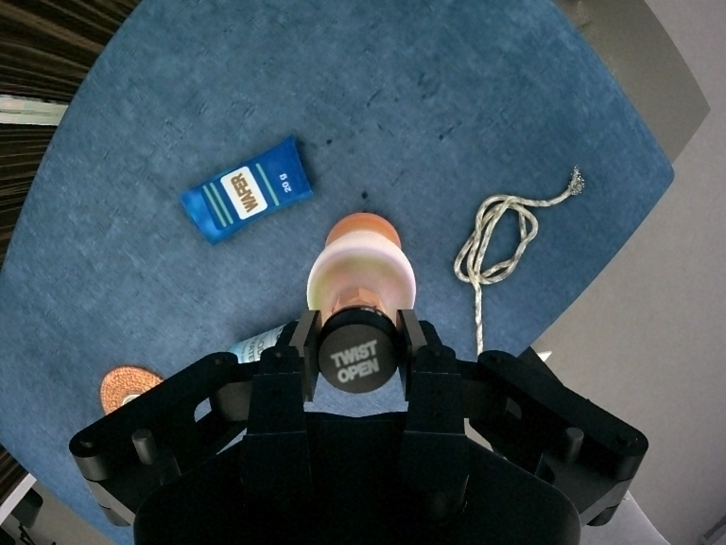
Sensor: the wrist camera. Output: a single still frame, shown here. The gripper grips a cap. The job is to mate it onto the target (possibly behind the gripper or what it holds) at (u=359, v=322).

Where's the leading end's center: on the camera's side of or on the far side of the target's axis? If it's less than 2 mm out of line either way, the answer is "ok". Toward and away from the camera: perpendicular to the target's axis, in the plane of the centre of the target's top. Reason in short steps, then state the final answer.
Leading end at [359, 342], target at [359, 322]
Gap along the axis ≈ 26.9 mm
Pushed straight on, it lands at [359, 317]
Its miss has a component of 5.7 px towards the camera
Scale that way ≈ 1.91 px/mm
Offset = 5.7 / 1.91 = 3.0 mm
Answer: camera's side

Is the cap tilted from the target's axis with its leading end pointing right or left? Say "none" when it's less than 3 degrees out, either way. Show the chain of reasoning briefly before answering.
Leading end at [359, 342]
10 mm back along its center line: [358, 352]
If it were straight, that would be at [359, 353]
The difference has a component of 0.2 px left
At about 2.57 px/mm, that's 0.2 / 2.57 = 0.1 mm
Its rear end leans asin(0.1 / 10) = 1° that way, so its leading end points right
Answer: none
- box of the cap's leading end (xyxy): [319, 304, 398, 376]
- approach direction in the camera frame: [-0.01, -0.28, 0.96]
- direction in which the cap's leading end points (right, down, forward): [0.00, -0.23, 0.97]
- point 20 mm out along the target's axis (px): [359, 341]
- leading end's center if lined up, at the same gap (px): [359, 348]
